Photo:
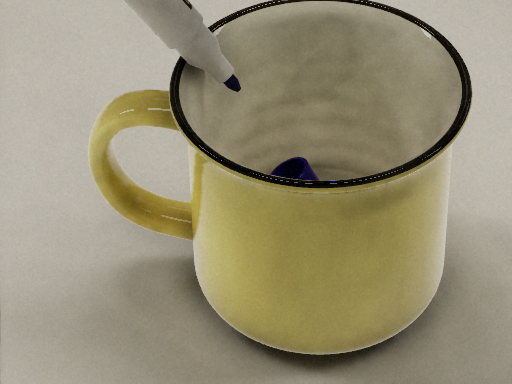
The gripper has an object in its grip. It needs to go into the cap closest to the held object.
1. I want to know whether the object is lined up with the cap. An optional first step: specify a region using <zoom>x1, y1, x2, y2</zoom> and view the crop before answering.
<zoom>140, 0, 400, 260</zoom>
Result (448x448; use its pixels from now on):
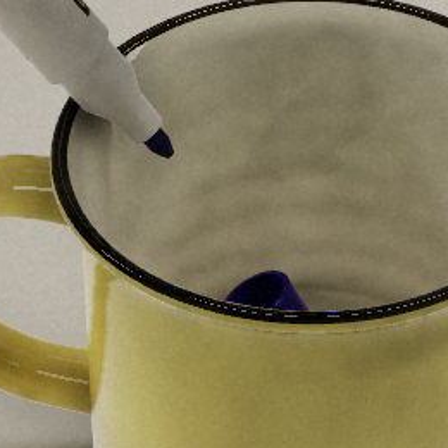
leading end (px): (171, 156)
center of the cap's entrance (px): (254, 296)
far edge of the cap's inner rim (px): (245, 282)
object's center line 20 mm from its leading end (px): (106, 85)
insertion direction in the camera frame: [0.49, 0.71, 0.50]
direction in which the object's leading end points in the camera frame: [0.61, 0.63, 0.47]
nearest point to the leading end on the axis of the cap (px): (167, 166)
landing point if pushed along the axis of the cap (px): (257, 286)
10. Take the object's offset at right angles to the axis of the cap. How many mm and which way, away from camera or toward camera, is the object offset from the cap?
2.8 mm away from the camera.
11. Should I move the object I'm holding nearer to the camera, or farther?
I should move it nearer.
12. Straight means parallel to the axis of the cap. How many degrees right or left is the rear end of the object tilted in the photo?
8° left.
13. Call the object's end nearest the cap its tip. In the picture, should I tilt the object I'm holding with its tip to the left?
Yes
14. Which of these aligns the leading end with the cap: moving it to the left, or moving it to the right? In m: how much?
0.0017 m left
